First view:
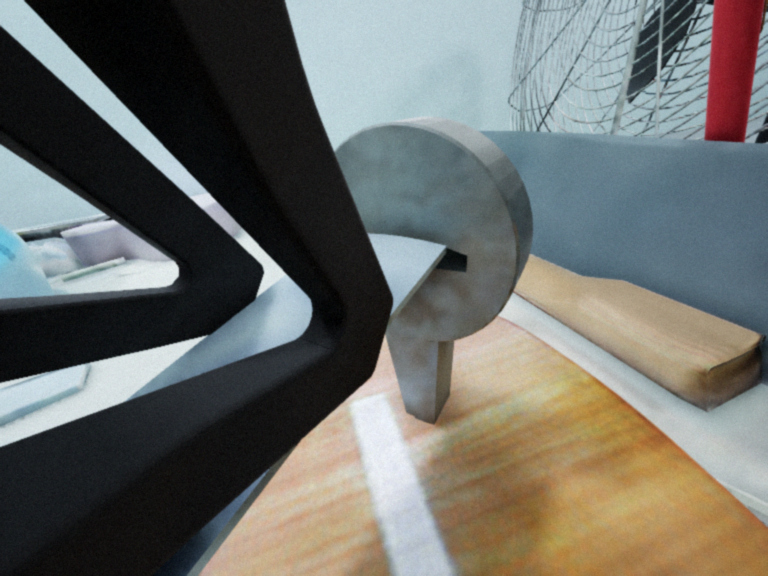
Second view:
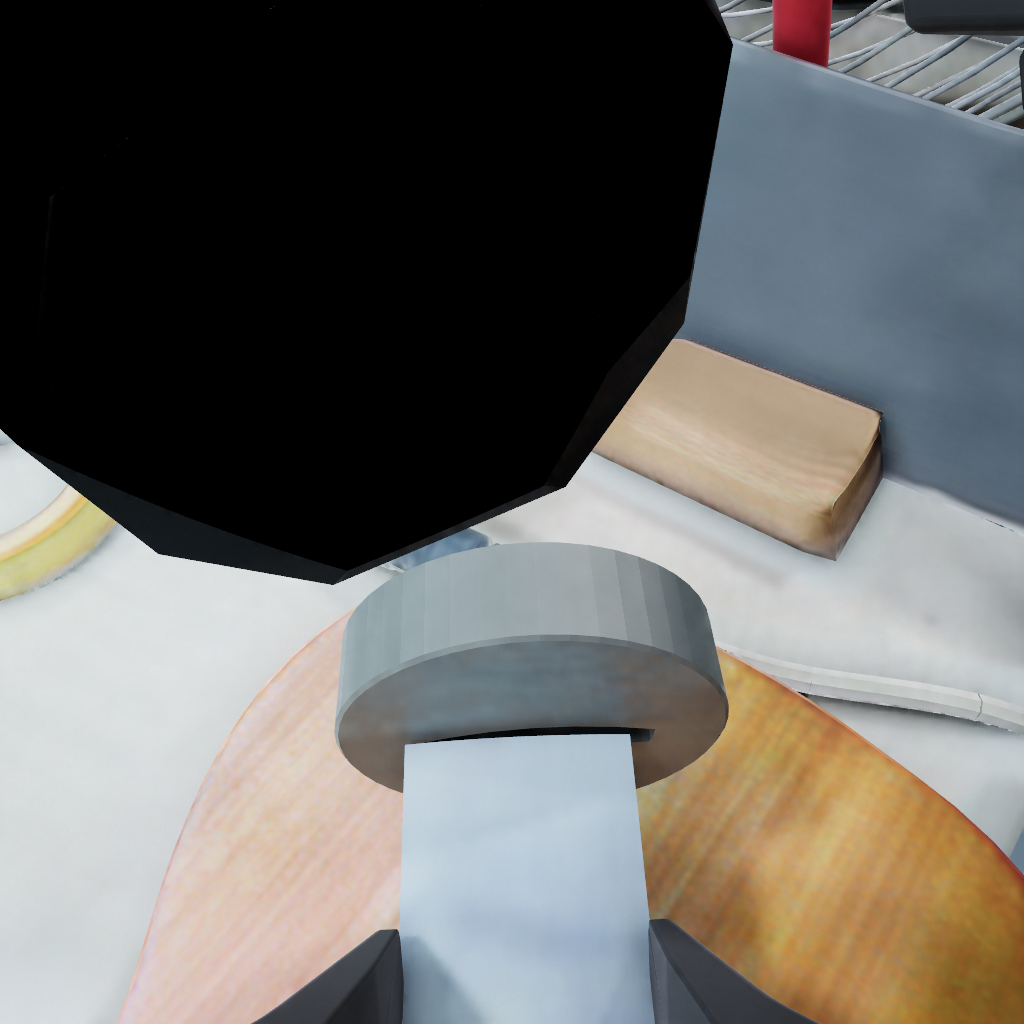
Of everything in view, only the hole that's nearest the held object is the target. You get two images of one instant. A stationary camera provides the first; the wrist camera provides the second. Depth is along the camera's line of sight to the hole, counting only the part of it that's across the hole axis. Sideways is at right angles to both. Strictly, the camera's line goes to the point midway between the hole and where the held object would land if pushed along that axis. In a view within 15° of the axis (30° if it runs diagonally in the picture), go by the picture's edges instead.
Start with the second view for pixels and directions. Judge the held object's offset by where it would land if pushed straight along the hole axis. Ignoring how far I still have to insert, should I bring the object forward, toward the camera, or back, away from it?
I should bring it back.
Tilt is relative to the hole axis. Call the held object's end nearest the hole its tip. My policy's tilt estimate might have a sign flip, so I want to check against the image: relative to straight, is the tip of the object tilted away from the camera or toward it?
The tip is tilted toward the camera.
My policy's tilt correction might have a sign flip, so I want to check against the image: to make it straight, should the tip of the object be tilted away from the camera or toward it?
The tip should be tilted away from the camera.
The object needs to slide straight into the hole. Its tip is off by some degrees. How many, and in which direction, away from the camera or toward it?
9 degrees, toward the camera.
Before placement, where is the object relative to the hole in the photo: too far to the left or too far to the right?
It's too far to the left.
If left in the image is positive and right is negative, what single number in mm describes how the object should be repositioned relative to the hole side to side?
-2 mm
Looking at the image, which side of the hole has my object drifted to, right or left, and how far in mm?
Left, 2 mm
